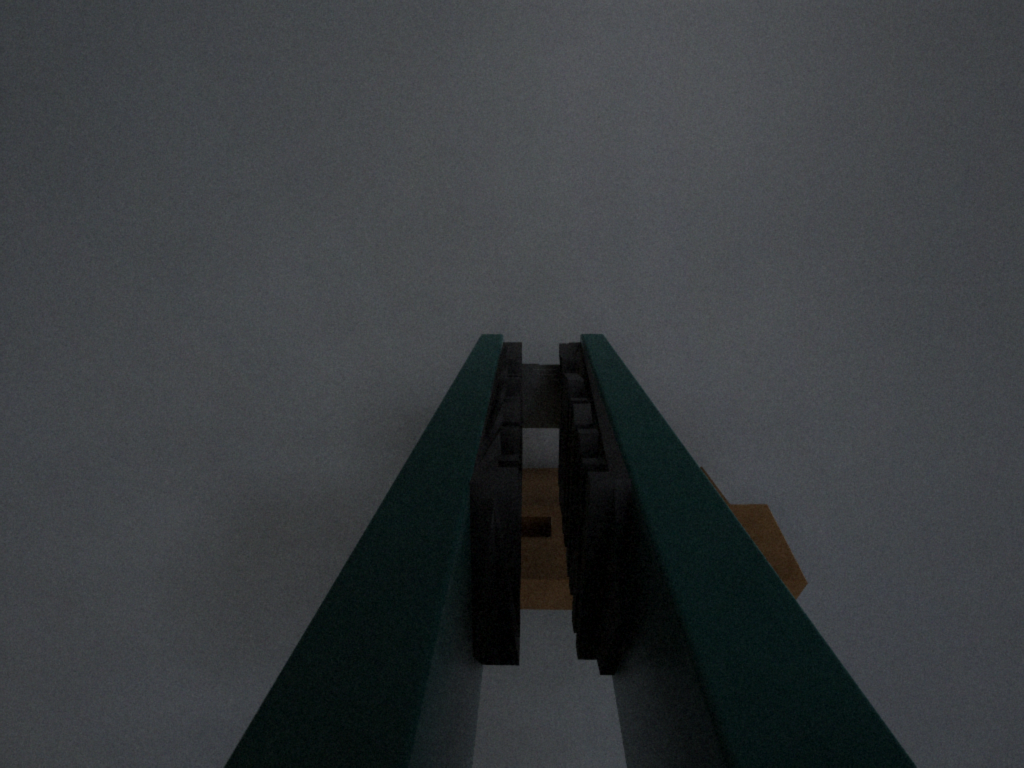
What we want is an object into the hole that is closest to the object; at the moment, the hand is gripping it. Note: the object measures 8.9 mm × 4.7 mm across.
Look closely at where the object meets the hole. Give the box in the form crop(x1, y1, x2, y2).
crop(420, 320, 660, 560)
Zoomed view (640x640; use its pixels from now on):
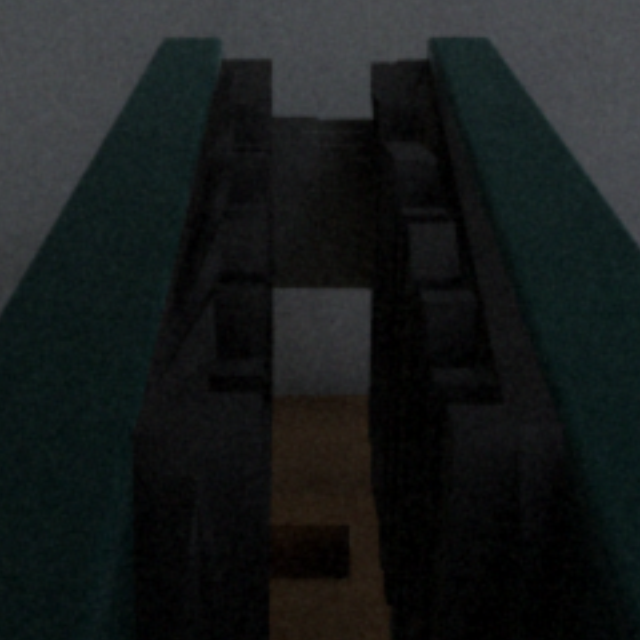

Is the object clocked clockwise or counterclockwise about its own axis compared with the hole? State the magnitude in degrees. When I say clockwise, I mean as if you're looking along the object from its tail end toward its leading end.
Clockwise, 1°

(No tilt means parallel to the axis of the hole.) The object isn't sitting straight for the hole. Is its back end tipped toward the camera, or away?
Away

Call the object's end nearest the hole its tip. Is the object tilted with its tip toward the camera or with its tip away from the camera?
It's tilted 13° with its tip toward the camera.

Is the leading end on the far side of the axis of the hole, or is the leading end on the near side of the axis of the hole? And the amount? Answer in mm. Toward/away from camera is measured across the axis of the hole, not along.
Far side, 2 mm

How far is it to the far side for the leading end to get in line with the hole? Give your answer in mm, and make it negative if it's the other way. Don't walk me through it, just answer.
-2

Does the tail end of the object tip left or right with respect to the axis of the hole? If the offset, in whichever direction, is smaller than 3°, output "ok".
ok

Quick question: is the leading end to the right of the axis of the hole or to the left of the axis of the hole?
Right

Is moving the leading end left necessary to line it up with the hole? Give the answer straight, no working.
Yes

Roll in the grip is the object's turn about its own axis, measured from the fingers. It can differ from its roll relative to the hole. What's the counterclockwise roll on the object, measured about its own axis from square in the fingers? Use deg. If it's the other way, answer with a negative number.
0

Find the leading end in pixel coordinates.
[316, 272]

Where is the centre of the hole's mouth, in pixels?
[296, 550]

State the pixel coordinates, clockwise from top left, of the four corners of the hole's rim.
[244, 524], [349, 524], [351, 578], [242, 578]

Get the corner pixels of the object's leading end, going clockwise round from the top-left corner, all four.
[258, 256], [373, 257], [377, 289], [256, 287]

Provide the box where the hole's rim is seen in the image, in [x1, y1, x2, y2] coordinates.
[242, 524, 351, 578]

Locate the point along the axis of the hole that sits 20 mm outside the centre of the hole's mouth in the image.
[289, 406]

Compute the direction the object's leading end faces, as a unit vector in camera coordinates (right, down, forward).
[0.02, 0.91, 0.42]

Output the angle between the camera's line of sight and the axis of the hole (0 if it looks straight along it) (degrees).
34°

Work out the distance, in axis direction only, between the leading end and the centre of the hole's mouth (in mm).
33 mm

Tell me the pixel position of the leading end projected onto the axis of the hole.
[284, 292]

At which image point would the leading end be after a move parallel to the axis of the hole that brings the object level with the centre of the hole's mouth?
[322, 530]

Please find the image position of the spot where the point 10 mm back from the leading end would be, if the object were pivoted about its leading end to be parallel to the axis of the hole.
[313, 168]

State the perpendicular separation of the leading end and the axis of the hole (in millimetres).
3 mm
